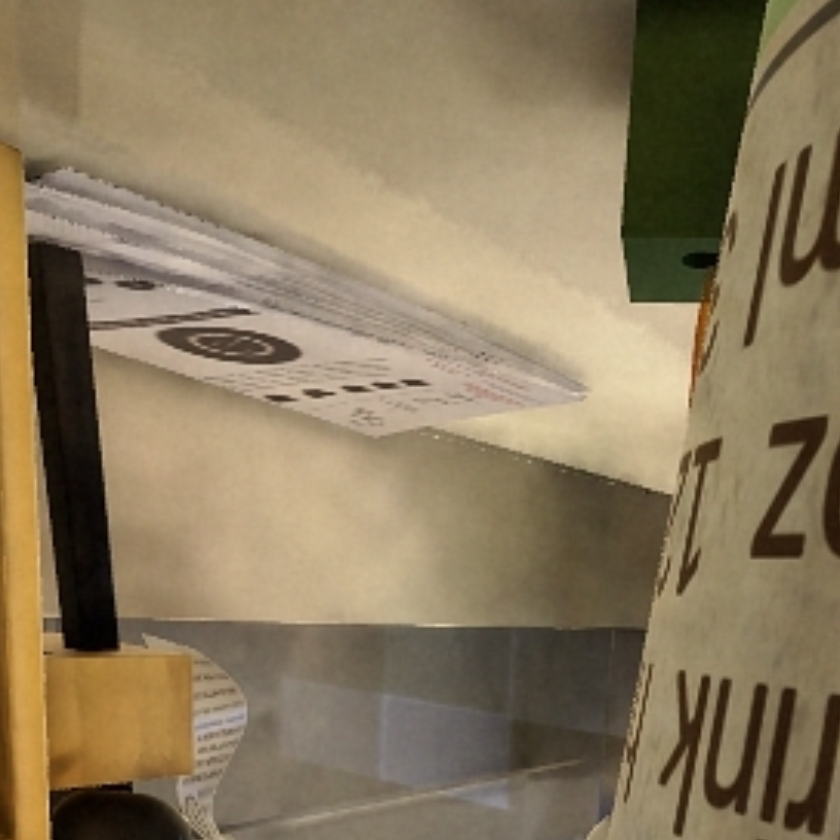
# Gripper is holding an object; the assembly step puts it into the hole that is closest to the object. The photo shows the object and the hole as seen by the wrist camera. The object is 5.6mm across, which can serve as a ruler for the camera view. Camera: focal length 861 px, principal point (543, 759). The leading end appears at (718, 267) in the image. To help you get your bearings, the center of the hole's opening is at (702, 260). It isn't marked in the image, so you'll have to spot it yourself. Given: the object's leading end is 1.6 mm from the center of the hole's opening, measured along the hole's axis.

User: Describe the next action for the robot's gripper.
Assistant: Tilt the object's back end 6° to the near side, pivoting on its leading end. Move the object 2.5 mm left and 1.8 mm to the far side. Then guide it straight in.
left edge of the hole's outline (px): (680, 260)
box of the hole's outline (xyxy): [680, 251, 724, 268]
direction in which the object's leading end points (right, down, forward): [0.04, -0.96, -0.29]
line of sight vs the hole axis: 70°
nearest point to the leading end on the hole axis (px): (701, 271)
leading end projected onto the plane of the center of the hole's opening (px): (719, 255)
